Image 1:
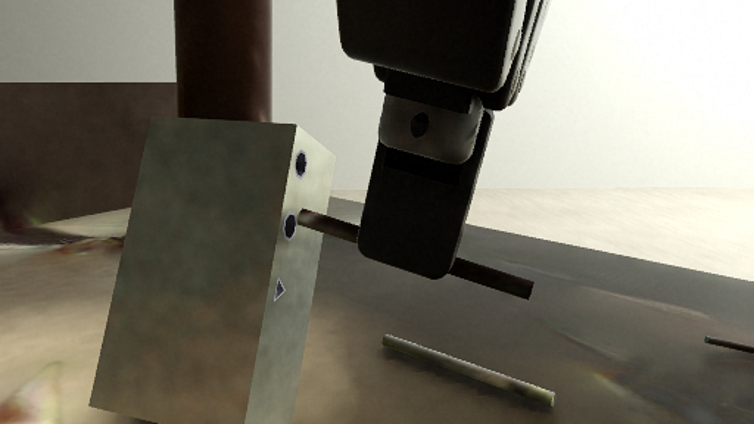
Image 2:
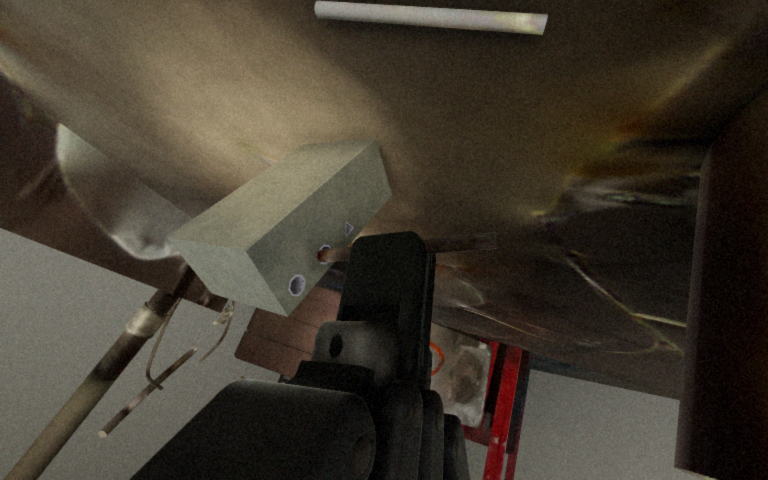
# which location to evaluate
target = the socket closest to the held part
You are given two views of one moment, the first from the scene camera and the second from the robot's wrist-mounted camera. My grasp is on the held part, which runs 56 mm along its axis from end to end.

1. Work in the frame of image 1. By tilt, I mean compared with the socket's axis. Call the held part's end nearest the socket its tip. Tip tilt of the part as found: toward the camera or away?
As found, the tip is tilted 4° toward the camera.
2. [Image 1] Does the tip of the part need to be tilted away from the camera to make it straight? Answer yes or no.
yes
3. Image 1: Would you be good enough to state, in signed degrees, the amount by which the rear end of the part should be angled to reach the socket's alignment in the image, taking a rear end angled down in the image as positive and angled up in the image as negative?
-11°
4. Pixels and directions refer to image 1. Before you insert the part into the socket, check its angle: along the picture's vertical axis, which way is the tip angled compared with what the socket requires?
Up
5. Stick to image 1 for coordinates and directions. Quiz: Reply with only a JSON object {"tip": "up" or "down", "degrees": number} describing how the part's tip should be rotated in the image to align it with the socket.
{"tip": "down", "degrees": 11}
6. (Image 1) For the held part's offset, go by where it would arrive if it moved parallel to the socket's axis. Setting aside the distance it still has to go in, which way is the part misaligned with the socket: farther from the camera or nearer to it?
Farther
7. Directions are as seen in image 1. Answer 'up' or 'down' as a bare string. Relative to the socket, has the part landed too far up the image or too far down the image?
up
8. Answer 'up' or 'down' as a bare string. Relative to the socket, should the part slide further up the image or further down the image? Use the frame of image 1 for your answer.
down
